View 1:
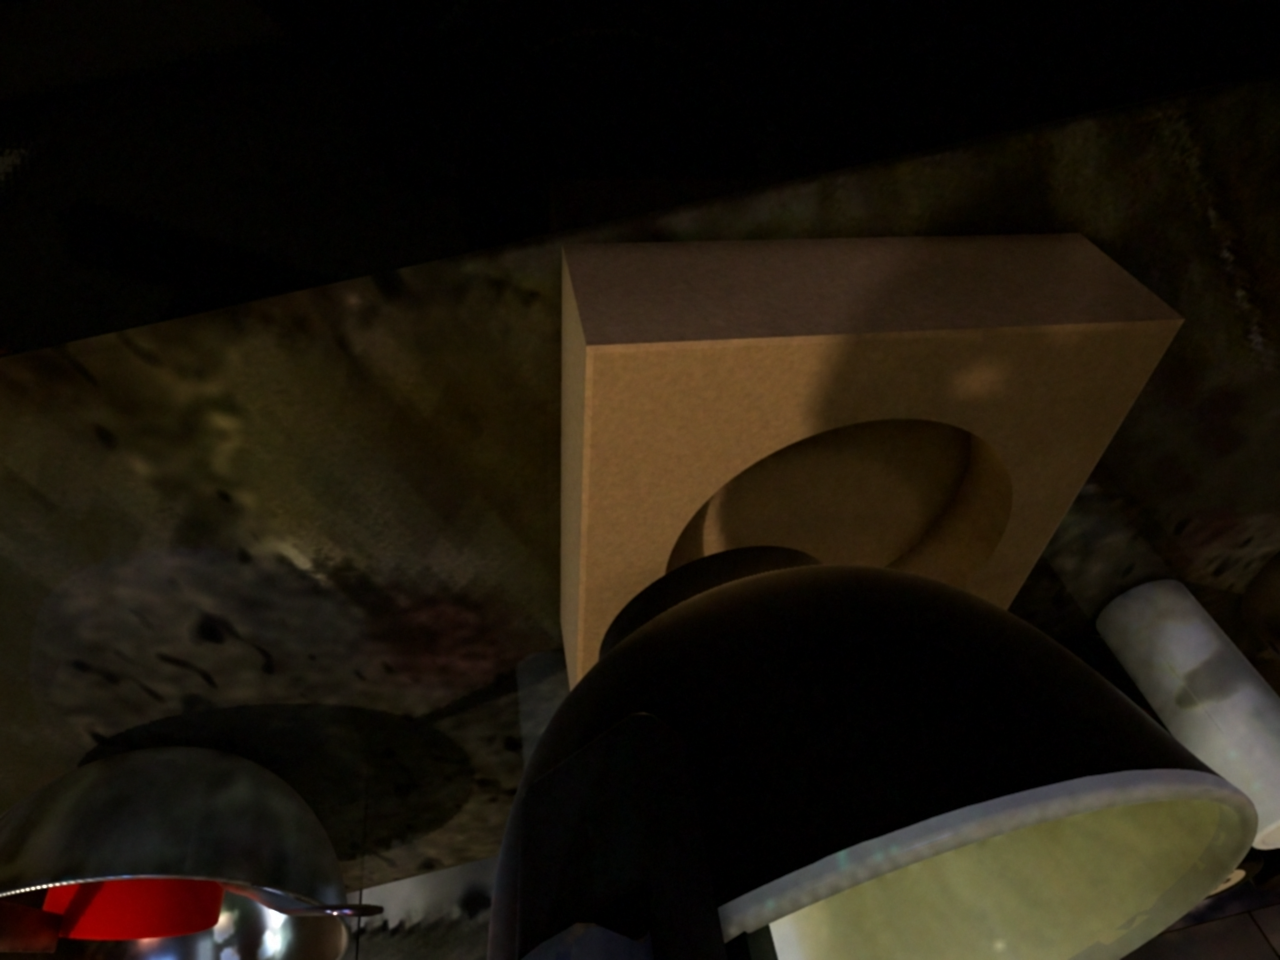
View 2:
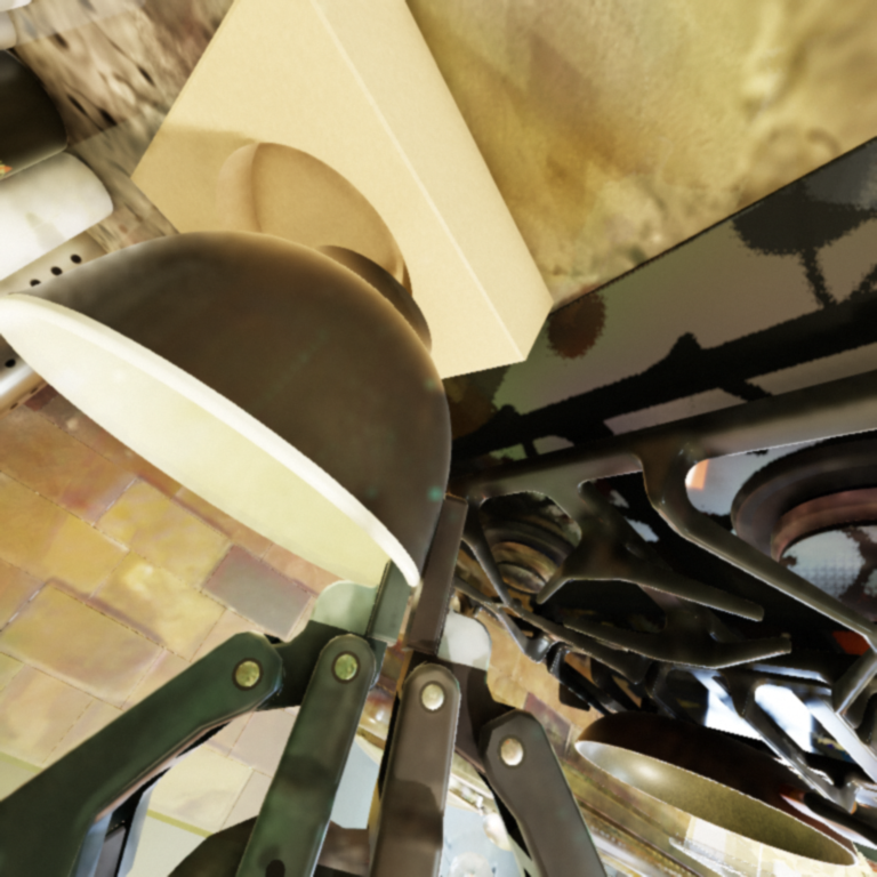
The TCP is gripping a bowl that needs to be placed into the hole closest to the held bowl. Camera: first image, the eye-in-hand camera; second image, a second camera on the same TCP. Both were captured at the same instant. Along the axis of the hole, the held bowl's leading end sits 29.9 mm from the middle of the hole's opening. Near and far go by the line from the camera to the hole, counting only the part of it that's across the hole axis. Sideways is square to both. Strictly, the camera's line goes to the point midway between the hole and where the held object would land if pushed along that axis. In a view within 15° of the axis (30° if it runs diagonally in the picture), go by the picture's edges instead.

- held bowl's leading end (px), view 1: (720, 635)
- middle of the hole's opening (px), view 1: (838, 558)
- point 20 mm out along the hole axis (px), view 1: (868, 622)
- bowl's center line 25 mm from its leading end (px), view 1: (767, 743)
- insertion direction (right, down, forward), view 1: [-0.18, -0.68, 0.71]
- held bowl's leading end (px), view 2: (363, 317)
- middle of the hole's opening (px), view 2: (313, 267)
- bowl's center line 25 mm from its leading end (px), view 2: (319, 370)
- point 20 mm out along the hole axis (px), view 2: (284, 295)
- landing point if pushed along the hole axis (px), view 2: (404, 268)
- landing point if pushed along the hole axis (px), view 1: (687, 529)
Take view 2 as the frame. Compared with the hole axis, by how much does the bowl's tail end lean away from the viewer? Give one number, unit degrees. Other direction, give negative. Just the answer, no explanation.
+5.1
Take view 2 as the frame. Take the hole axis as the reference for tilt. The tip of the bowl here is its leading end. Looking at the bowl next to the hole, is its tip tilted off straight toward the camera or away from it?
Its tip is tilted off toward the camera.
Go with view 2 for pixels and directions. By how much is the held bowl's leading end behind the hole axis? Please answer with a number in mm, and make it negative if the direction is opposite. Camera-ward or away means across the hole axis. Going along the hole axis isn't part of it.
-36.9
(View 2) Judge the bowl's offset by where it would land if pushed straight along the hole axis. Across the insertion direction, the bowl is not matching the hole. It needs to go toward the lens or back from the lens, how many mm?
Back from the lens, 36.9 mm.
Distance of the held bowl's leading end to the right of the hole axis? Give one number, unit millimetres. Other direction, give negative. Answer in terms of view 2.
+23.8
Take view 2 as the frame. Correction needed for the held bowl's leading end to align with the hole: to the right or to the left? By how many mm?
23.8 mm left
